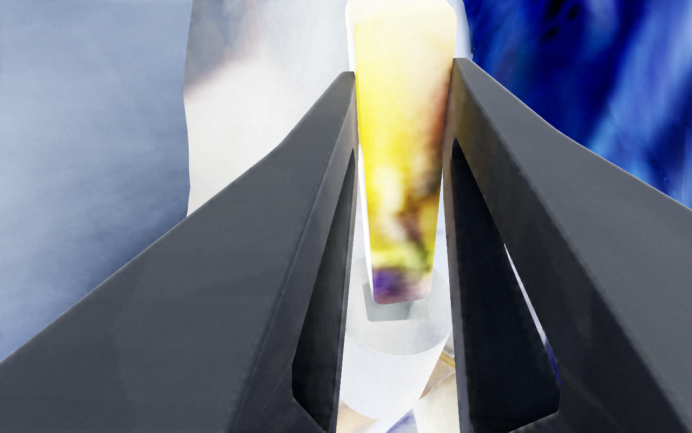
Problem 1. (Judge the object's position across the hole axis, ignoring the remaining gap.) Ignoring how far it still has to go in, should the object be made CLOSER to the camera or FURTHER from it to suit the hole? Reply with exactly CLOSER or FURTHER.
CLOSER

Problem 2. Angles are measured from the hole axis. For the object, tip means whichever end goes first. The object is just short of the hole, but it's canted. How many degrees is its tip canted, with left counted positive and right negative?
-8°

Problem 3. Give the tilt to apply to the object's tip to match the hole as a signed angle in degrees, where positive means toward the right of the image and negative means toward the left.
-8°

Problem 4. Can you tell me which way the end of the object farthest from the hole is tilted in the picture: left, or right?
Left

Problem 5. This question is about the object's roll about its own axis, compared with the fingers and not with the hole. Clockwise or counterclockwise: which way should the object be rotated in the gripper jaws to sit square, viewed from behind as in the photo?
Clockwise
